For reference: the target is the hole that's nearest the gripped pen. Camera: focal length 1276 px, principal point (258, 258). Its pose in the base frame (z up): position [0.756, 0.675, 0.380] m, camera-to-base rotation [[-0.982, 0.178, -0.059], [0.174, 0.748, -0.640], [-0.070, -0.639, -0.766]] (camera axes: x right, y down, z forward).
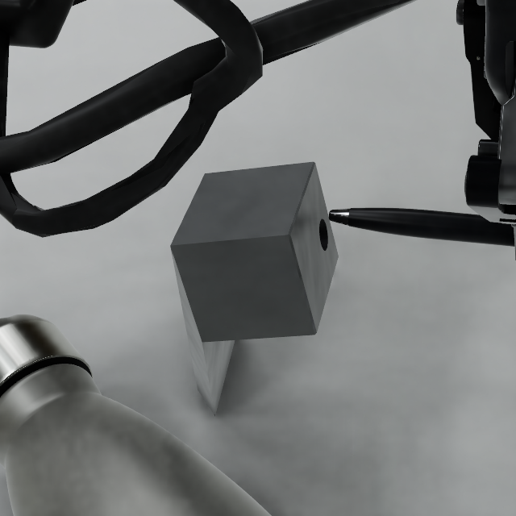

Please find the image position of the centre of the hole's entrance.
(323, 234)

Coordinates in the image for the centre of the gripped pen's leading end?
(329, 215)

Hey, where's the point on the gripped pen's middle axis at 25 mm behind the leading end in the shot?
(406, 222)

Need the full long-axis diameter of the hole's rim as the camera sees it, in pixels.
32

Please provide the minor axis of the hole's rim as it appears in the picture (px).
8

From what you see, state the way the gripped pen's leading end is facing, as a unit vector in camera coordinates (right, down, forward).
[-0.95, -0.10, 0.29]

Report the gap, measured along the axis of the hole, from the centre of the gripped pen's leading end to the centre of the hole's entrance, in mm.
3.5

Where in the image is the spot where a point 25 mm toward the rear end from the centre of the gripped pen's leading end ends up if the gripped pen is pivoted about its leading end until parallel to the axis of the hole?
(406, 207)

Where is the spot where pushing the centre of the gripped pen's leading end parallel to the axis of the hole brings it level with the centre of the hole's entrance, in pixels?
(319, 216)

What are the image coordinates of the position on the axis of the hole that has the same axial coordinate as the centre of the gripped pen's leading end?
(333, 233)

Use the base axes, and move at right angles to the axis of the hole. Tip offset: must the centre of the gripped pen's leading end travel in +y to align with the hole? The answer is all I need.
yes

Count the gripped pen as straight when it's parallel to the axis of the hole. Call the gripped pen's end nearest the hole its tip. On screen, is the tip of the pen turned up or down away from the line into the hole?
up

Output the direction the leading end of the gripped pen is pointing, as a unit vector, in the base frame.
[0.90, -0.43, -0.09]

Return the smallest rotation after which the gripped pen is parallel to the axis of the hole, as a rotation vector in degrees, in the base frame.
[4, 7, 7]

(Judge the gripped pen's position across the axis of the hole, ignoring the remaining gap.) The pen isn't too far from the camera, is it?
No, it isn't.

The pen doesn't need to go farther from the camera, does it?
Yes, it does.

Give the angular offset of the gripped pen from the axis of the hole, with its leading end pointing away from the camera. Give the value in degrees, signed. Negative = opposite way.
0

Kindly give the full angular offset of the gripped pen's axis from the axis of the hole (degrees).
11
